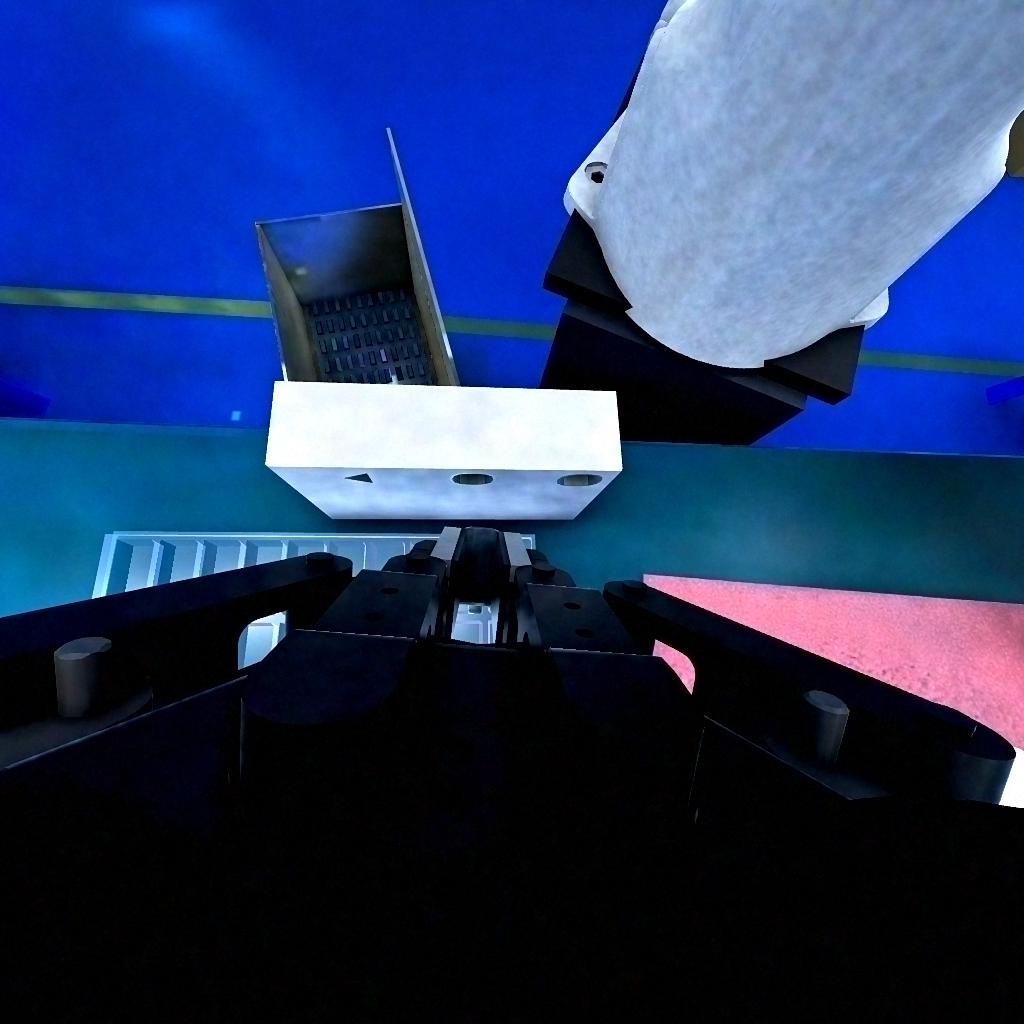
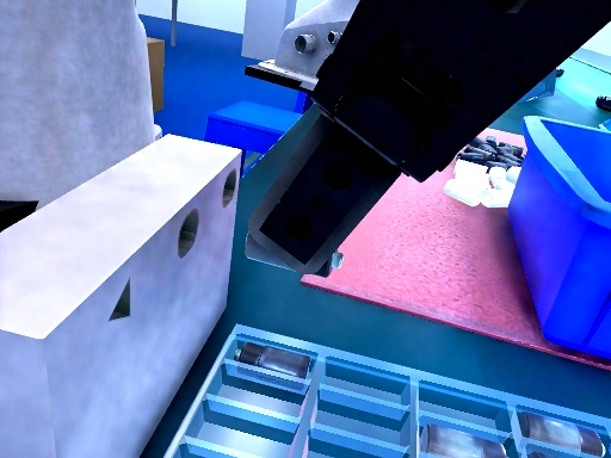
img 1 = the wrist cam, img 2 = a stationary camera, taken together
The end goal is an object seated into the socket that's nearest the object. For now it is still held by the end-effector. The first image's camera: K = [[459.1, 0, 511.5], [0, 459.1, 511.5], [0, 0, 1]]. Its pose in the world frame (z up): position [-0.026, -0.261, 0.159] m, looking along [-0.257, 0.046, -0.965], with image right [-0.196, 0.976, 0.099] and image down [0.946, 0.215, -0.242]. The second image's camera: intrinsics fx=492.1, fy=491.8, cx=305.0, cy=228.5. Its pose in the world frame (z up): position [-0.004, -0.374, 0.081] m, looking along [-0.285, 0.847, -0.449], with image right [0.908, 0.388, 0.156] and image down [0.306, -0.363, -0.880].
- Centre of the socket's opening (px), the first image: (472, 479)
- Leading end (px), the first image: (482, 530)
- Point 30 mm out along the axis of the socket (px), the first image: (472, 569)
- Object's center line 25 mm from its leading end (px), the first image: (474, 609)
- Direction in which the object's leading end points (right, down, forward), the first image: [0.07, -0.96, 0.26]
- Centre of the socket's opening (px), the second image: (188, 232)
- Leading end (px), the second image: (252, 237)
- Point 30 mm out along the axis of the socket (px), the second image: (291, 256)
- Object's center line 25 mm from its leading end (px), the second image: (337, 260)
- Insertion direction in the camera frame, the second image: [-0.97, -0.22, 0.09]
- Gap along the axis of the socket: 18 mm
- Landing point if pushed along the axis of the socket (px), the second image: (192, 223)
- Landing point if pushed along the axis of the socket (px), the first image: (481, 478)
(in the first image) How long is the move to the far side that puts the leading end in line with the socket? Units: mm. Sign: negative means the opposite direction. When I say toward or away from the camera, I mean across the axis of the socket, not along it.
1
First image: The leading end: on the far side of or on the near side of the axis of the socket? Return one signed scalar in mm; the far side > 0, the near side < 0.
-1
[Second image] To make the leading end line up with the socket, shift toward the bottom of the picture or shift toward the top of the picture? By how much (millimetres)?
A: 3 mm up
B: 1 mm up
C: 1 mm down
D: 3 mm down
D
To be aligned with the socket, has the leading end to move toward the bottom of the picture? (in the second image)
Yes
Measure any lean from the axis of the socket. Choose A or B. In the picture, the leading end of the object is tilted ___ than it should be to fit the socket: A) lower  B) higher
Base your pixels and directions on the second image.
B
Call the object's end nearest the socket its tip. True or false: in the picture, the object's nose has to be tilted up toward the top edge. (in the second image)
False
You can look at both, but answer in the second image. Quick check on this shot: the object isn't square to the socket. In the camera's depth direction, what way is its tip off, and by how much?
Away from the camera, 5.3°
